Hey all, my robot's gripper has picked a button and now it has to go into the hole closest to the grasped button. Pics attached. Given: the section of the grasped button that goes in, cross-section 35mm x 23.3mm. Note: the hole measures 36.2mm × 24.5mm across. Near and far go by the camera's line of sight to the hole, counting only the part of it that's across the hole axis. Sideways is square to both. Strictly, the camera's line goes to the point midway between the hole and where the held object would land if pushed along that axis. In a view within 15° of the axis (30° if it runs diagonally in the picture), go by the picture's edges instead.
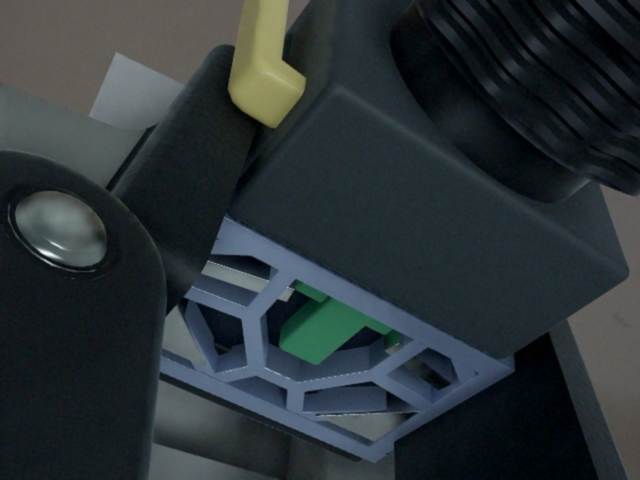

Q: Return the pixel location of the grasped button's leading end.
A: (244, 336)

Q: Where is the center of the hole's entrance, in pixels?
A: (214, 365)

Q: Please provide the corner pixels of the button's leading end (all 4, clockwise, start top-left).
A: (135, 210), (361, 325), (358, 467), (82, 351)

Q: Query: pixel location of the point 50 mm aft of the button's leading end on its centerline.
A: (562, 29)

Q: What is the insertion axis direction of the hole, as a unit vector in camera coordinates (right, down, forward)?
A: [-0.50, 0.50, 0.71]

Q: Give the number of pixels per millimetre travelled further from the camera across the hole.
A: 6.6

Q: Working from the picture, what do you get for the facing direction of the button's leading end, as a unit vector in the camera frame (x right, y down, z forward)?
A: [-0.57, 0.57, 0.59]

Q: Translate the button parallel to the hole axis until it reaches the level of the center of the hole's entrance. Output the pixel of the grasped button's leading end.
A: (212, 367)

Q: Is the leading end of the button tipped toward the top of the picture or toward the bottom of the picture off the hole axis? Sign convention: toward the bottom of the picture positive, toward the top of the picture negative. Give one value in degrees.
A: 0

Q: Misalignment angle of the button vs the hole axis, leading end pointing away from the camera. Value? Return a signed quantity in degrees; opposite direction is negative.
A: -9

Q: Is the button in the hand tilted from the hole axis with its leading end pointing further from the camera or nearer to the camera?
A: nearer

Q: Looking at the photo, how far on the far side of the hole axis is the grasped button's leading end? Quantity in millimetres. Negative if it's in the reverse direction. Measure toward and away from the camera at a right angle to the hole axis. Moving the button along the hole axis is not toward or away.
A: -0.4

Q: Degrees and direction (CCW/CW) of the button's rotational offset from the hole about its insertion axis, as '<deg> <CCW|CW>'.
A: 3 CW

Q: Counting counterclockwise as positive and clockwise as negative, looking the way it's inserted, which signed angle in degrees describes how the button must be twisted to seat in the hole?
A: 3°

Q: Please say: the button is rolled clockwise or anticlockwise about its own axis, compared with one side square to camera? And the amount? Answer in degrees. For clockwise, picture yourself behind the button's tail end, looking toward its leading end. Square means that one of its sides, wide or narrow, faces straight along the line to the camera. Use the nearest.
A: anticlockwise, 28°

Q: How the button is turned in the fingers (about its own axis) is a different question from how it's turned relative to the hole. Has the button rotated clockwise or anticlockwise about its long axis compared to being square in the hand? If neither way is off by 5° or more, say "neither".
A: anticlockwise
